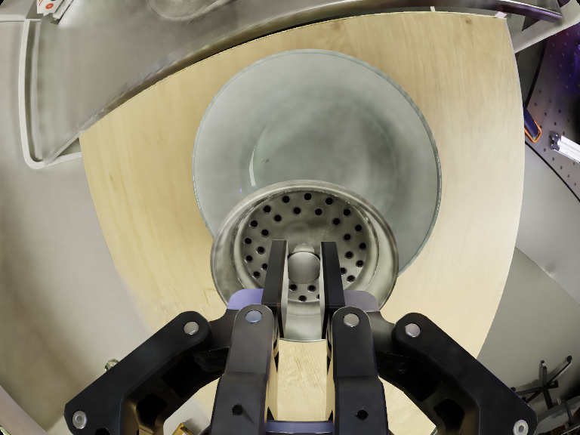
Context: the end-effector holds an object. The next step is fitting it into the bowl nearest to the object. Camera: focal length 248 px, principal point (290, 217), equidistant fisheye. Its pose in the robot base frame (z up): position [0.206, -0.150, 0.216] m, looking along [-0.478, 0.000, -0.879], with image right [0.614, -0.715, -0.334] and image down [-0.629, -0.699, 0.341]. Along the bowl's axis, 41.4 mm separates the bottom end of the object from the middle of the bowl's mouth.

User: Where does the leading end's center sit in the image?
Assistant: (305, 252)
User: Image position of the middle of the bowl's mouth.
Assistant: (299, 189)
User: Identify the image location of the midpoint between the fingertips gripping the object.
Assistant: (304, 258)
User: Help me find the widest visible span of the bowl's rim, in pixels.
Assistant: 254 px
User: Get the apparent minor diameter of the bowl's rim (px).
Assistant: 237 px
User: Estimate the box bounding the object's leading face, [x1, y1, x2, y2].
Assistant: [241, 188, 369, 302]
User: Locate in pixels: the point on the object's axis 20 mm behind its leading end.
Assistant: (304, 274)
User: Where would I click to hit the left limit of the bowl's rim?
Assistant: (193, 181)
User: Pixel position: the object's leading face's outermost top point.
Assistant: (306, 188)
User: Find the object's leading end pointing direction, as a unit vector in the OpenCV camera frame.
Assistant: [0.07, -0.35, 0.93]
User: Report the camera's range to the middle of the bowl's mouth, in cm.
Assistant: 15.7 cm
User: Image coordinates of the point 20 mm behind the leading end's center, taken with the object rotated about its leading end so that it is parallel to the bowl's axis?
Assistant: (291, 273)
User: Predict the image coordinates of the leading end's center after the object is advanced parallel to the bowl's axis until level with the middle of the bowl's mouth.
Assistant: (323, 222)
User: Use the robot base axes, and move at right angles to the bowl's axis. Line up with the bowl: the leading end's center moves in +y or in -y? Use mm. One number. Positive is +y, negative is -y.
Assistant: 25.6
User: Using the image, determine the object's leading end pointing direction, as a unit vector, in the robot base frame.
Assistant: [-0.19, 0.20, -0.96]
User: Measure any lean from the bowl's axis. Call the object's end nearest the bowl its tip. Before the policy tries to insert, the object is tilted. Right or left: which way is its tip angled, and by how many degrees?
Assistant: Left, 16 degrees
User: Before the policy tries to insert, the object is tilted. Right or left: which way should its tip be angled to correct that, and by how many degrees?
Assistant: Right, 16 degrees
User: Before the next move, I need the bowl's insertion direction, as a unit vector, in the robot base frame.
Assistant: [0.00, 0.00, -1.00]
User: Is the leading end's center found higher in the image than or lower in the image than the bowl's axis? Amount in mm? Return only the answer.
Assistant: Lower, 20.3 mm
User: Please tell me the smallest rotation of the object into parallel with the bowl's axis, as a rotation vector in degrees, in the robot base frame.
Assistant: [-11, -11, 0]
